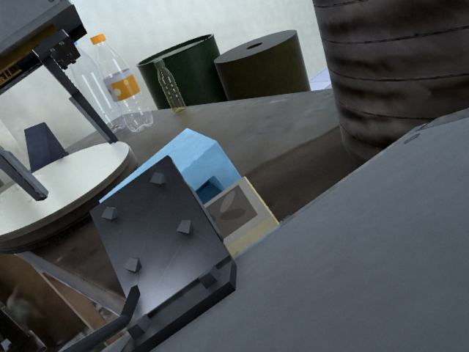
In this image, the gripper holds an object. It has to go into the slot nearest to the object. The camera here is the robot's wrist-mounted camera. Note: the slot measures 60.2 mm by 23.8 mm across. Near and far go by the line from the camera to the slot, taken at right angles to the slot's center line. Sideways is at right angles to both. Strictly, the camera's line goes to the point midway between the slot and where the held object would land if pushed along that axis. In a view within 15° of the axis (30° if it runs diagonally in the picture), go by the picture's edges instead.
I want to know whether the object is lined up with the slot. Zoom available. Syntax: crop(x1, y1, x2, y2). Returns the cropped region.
crop(140, 100, 310, 270)
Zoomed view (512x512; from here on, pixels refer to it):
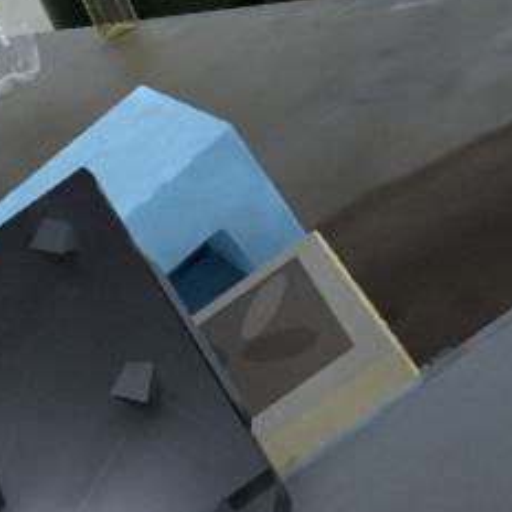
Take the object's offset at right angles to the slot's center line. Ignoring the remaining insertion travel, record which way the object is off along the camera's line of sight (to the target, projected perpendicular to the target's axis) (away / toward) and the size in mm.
Away, 2.5 mm
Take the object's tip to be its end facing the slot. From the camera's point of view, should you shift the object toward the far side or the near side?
The near side
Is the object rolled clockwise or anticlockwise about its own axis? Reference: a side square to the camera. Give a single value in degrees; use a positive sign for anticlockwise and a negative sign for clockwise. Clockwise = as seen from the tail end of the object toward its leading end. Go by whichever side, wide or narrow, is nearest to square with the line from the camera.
13
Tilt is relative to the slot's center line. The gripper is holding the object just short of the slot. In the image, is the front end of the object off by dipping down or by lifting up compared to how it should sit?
up
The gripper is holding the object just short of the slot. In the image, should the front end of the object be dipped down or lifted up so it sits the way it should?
down
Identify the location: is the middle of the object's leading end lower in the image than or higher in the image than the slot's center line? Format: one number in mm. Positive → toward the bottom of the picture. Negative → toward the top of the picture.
-14.2
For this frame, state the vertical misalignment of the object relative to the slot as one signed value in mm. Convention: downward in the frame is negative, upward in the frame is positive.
+14.2 mm
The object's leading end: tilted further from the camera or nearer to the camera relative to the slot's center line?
Further
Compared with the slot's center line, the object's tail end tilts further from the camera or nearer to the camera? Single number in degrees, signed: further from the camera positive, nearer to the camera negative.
-4
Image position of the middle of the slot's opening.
[157, 340]
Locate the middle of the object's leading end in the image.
[236, 331]
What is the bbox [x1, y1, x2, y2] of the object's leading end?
[108, 226, 359, 430]
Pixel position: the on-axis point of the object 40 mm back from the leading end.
[280, 430]
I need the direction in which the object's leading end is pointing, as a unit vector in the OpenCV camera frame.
[-0.26, -0.40, 0.88]
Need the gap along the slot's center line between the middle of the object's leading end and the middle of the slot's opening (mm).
18.9 mm
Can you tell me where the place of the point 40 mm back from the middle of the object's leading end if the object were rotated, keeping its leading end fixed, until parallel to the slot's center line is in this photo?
[323, 404]
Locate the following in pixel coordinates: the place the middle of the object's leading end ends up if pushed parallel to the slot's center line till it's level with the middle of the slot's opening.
[203, 303]
